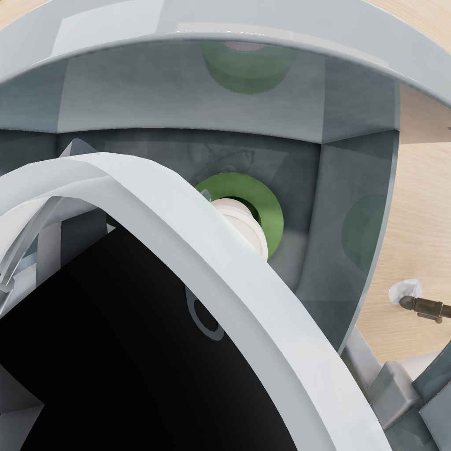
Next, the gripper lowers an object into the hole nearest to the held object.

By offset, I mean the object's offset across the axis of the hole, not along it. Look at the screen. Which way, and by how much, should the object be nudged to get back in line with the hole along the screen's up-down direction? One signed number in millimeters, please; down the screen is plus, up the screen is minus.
+3 mm
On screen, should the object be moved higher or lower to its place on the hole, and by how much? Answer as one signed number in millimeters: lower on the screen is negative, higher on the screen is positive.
-3 mm
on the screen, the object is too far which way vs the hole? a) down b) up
b
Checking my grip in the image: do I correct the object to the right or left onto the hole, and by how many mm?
Right, 4 mm
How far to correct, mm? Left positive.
-4 mm
